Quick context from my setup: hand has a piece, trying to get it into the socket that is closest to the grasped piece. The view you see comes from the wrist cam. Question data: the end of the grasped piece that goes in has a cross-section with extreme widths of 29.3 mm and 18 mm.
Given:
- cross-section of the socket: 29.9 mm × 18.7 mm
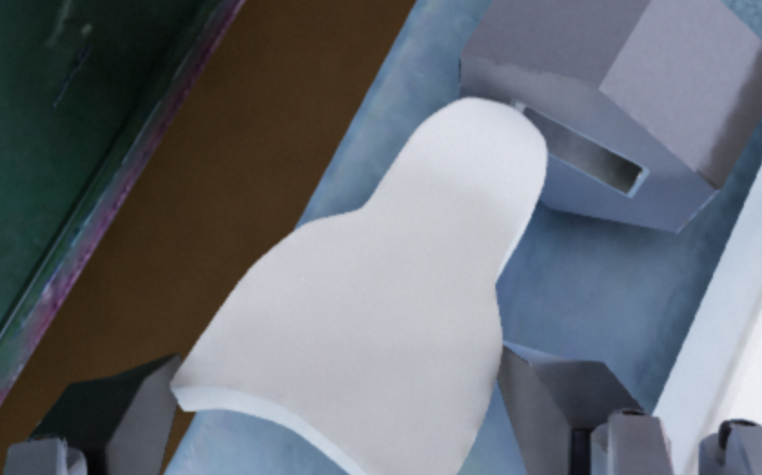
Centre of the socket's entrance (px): (573, 149)
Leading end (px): (506, 126)
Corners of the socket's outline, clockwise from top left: (516, 101), (644, 168), (627, 195), (510, 132)
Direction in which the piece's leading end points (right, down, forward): [0.53, -0.77, 0.35]
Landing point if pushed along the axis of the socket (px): (512, 116)
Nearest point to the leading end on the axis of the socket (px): (567, 160)
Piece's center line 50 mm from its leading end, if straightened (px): (388, 318)
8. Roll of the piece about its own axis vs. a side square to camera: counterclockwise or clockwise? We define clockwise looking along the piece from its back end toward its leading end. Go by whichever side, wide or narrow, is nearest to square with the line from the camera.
Counterclockwise
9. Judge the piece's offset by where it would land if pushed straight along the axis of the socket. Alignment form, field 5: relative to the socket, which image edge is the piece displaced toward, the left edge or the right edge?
Left edge
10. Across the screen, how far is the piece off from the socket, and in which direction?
15.1 mm to the left
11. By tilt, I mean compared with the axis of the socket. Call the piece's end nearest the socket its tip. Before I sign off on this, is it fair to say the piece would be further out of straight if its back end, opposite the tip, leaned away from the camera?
No
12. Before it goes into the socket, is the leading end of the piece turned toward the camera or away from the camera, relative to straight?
away
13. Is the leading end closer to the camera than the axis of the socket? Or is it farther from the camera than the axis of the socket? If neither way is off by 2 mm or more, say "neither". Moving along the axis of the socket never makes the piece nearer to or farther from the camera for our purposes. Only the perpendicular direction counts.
neither
